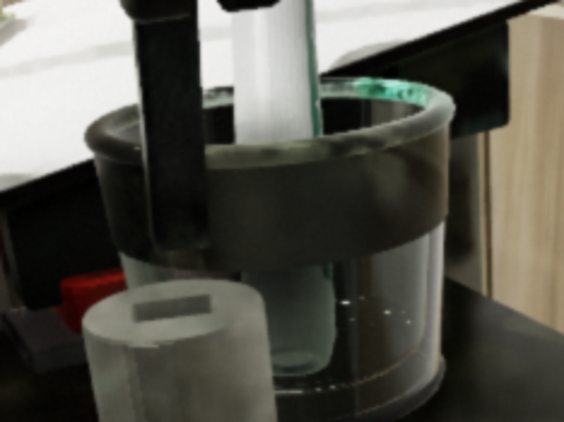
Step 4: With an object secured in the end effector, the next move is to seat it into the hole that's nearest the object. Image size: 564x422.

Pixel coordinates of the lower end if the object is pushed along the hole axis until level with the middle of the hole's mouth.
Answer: (188,302)
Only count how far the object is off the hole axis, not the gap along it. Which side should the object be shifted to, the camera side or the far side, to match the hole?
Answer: The camera side, 2 mm.
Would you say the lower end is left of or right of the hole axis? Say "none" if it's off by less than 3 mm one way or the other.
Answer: none
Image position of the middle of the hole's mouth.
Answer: (173,308)
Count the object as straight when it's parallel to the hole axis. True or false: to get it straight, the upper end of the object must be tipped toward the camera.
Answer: False
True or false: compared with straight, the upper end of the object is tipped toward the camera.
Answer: True
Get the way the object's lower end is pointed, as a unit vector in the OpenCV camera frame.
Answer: [-0.04, 0.80, 0.60]
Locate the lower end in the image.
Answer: (180,244)
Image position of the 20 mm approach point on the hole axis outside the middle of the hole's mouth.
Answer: (151,161)
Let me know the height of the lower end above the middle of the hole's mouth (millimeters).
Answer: 8
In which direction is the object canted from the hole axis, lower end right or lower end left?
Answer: left
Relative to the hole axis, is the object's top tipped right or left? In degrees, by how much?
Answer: 4° right
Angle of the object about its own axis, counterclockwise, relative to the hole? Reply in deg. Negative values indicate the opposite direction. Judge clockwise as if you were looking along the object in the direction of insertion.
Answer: 8
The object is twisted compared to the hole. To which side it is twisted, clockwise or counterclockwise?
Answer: Counterclockwise
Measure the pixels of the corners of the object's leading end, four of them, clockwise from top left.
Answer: (150,240), (204,234), (211,248), (155,255)
